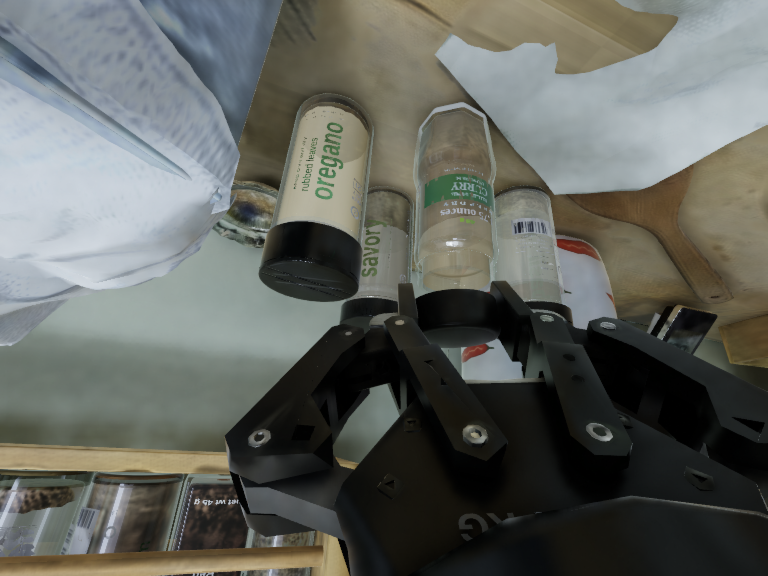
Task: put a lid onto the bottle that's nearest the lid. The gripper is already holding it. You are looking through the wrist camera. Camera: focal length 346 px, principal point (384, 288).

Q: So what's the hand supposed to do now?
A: Tilt the lid's rear end 4° left, pivoting on its leading end. Shift the lid 2 mm right and 2 mm towards the camera. Then slide it straight on.
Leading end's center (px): (451, 304)
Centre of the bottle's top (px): (455, 284)
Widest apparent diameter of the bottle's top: 78 px
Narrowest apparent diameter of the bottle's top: 32 px
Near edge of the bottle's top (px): (455, 266)
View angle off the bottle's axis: 66°
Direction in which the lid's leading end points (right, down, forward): [0.00, -0.92, 0.40]
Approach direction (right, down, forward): [0.07, -0.91, 0.40]
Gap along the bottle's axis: 10 mm
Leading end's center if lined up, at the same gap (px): (456, 303)
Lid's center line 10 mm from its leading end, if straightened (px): (452, 324)
